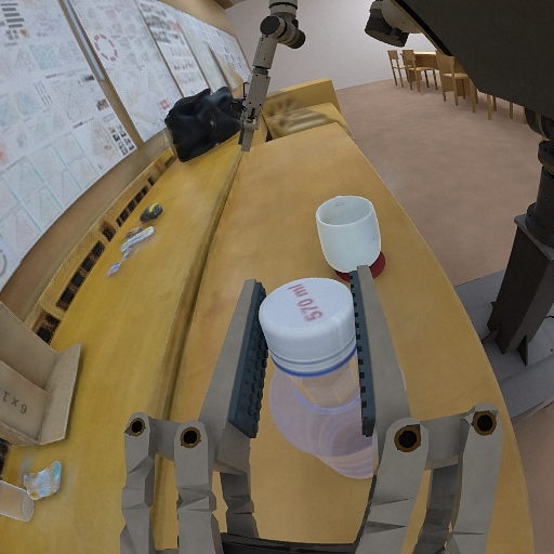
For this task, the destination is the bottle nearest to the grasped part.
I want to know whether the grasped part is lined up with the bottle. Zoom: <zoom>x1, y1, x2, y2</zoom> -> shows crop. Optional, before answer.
<zoom>230, 270, 400, 440</zoom>
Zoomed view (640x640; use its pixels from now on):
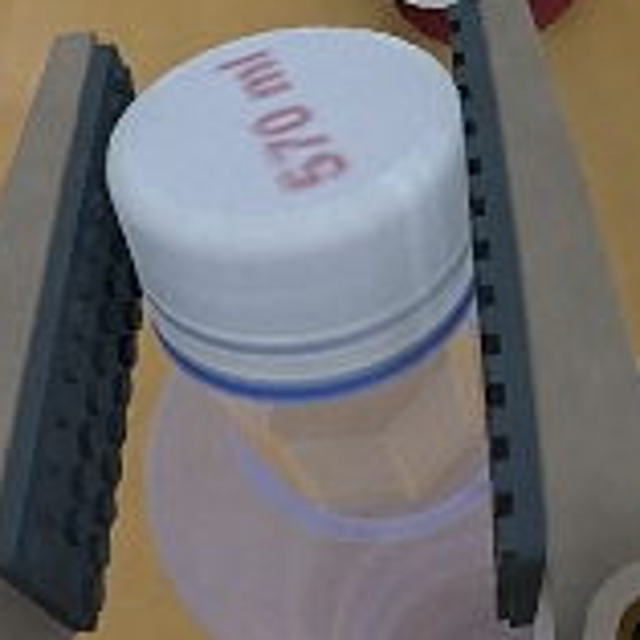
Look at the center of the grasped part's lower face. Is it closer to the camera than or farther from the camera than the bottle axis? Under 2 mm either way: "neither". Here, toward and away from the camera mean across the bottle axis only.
farther
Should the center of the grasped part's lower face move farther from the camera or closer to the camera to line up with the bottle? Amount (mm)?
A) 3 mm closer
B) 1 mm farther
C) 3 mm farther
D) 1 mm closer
A
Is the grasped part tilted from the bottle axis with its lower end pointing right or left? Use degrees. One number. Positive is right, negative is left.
-10
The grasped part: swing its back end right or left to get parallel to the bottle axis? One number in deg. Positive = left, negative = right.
10
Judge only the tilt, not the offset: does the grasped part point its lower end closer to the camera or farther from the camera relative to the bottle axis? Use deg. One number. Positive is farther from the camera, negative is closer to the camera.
-12
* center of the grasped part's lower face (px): (314, 279)
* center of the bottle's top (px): (331, 335)
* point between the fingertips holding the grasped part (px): (297, 90)
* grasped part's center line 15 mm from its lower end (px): (290, 164)
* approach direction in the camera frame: [0.34, 0.68, 0.65]
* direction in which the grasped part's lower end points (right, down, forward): [0.23, 0.85, 0.47]
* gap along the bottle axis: 6 mm
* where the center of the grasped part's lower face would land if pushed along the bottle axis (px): (327, 306)
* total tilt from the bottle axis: 16°
